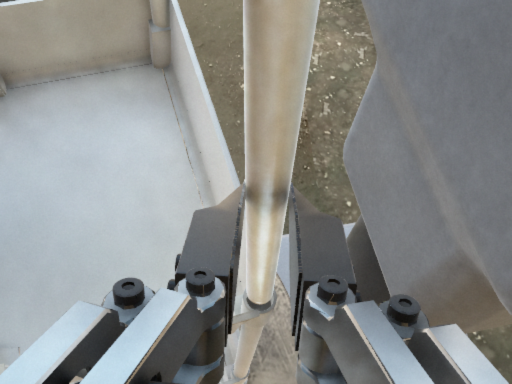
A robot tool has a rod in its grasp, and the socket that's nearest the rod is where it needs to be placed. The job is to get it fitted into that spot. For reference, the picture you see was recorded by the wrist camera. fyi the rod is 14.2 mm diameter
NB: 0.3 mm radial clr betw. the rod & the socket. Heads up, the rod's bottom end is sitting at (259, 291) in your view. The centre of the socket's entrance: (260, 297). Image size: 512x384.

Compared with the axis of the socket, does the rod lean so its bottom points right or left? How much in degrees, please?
right, 3°
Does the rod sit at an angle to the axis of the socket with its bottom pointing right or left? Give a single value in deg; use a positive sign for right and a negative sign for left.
3
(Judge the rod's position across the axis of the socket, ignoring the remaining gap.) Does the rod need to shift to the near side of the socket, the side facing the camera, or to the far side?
near
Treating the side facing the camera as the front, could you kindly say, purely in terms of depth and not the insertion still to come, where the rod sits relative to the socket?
Behind it
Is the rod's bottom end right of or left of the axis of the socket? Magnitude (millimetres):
left, 1 mm
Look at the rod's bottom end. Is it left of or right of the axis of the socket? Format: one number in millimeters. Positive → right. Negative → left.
-1
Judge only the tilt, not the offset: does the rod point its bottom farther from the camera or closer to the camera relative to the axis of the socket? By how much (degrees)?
farther, 2°
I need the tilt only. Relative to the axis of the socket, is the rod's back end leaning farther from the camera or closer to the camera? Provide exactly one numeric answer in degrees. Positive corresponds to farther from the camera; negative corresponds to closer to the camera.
-2
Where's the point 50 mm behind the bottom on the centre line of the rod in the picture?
(262, 259)
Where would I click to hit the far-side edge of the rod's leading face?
(263, 278)
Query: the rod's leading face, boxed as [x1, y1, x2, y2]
[246, 278, 273, 304]
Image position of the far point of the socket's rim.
(263, 283)
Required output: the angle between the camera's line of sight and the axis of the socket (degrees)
17°
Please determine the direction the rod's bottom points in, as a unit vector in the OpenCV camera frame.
[-0.01, 0.47, 0.88]
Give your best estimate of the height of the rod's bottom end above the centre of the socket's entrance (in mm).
3 mm
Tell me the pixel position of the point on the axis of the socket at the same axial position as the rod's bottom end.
(260, 295)
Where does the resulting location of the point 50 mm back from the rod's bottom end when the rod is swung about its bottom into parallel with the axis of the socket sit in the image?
(268, 257)
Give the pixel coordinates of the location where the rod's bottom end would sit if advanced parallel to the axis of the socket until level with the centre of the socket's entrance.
(259, 293)
